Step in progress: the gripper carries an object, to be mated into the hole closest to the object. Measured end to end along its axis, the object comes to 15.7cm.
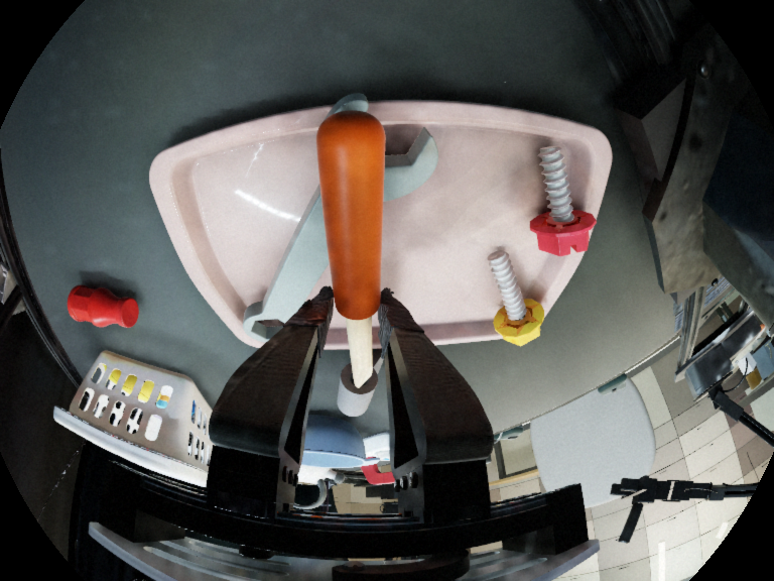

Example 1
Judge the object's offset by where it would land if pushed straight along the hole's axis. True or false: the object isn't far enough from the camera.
True

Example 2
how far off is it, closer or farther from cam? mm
closer, 3 mm

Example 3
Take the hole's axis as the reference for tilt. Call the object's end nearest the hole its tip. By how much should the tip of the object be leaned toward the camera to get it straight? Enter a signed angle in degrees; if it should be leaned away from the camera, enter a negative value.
3°

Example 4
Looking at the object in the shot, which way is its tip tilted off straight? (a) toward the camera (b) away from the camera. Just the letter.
b
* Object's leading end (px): (363, 380)
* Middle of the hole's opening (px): (359, 377)
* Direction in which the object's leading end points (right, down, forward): [-0.04, 0.68, 0.73]
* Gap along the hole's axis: 3 mm
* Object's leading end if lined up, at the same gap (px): (360, 375)
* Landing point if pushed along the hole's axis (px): (362, 382)
